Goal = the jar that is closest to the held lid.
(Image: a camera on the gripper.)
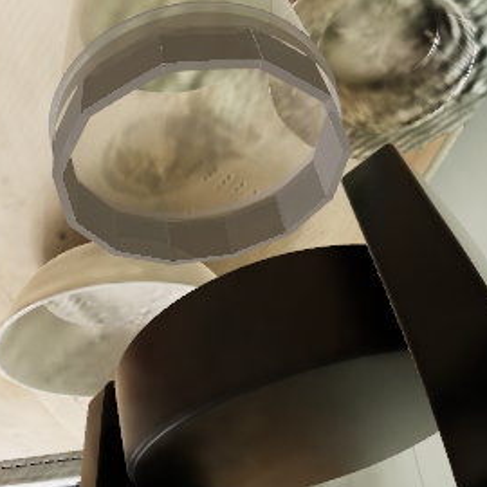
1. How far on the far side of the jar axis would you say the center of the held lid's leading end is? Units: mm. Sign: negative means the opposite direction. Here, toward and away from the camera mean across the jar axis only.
12

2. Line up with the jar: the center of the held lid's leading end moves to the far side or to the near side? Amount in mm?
12 mm to the near side

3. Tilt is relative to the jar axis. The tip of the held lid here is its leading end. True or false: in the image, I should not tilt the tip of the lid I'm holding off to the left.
True

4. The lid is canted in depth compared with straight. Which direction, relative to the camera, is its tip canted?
Away from the camera

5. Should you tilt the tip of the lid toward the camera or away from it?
toward
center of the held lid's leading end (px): [293, 366]
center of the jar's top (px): [205, 183]
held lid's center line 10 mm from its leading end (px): [313, 429]
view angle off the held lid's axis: 64 degrees
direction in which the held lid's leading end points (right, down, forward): [-0.25, -0.85, 0.46]
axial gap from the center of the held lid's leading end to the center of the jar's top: 26 mm
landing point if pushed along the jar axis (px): [255, 220]
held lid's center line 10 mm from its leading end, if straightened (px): [310, 432]
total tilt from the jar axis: 8 degrees
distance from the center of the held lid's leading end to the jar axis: 14 mm
